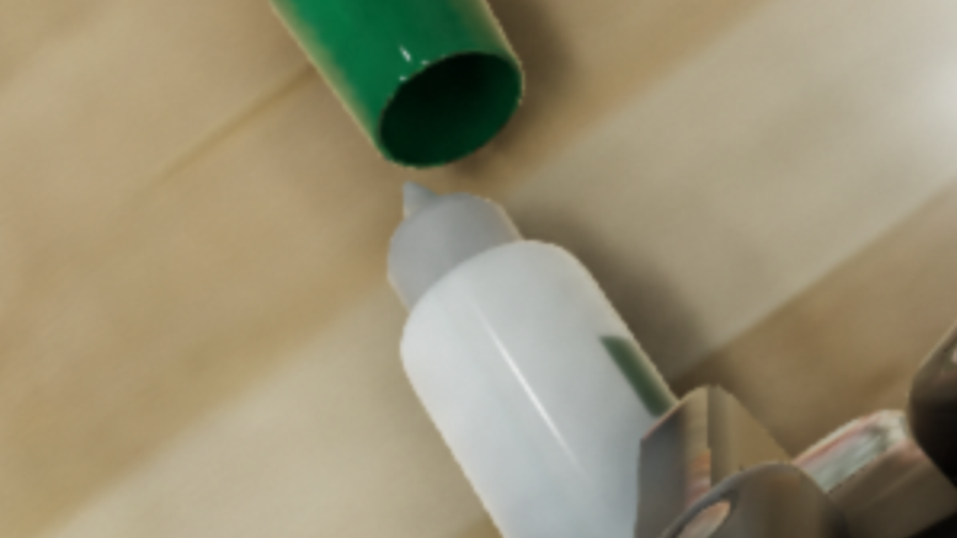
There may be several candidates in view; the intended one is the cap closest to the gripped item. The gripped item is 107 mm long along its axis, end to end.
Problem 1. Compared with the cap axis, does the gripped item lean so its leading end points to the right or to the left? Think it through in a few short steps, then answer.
Leading end at [408, 185]
30 mm back along its center line: [570, 437]
If it were straight, that would be at [561, 441]
The difference has a component of 9.9 px to the right
At about 12.33 px/mm, that's 9.9 / 12.33 = 0.8 mm
Its back end leans asin(0.8 / 30) = 2° that way, so its leading end points to the left
Answer: Left

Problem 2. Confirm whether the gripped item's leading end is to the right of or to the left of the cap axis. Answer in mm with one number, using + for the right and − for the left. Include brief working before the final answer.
Leading end at [408, 185], cap at [450, 109]
Gap along the axis ≈ 4.6 mm
Pushed straight in, it lands at [387, 150]
Its miss has a component of 74.8 px to the left
Scale that way ≈ 11.11 px/mm
Offset = 74.8 / 11.11 = 6.7 mm
Answer: -6.7
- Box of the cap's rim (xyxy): [380, 52, 517, 164]
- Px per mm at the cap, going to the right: 11.1
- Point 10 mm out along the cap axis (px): [498, 186]
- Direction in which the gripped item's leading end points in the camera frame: [-0.52, -0.72, 0.47]
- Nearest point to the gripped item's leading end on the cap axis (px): [472, 144]
